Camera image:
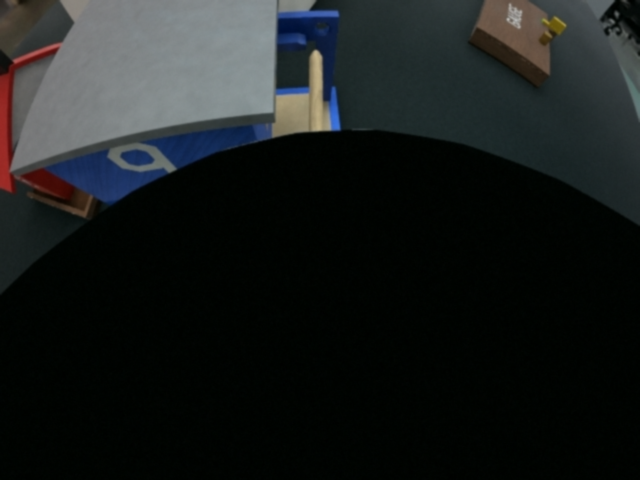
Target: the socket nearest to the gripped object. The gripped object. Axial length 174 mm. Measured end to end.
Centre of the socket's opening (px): [322, 29]
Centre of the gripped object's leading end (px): [315, 51]
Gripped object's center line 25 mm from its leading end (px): [315, 82]
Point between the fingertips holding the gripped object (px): [316, 302]
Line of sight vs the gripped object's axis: 53.1°
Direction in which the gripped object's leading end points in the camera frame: [0.00, -1.00, 0.00]
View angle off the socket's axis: 38.4°
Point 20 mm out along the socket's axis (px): [324, 47]
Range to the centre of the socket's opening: 21.6 cm
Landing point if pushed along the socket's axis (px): [314, 31]

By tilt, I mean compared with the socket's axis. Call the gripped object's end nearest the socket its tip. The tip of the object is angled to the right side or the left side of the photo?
It is angled to the right side.

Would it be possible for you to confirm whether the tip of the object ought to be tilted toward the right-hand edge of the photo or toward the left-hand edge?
It ought to be tilted toward the left-hand edge.

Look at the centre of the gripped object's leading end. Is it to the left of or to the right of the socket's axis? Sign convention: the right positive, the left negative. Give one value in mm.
-5.6

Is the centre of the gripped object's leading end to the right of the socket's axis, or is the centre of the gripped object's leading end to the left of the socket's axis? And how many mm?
5.6 mm left

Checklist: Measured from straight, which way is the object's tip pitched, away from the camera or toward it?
The tip is pitched 10.3° toward the camera.

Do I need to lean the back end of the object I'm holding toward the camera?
Yes.
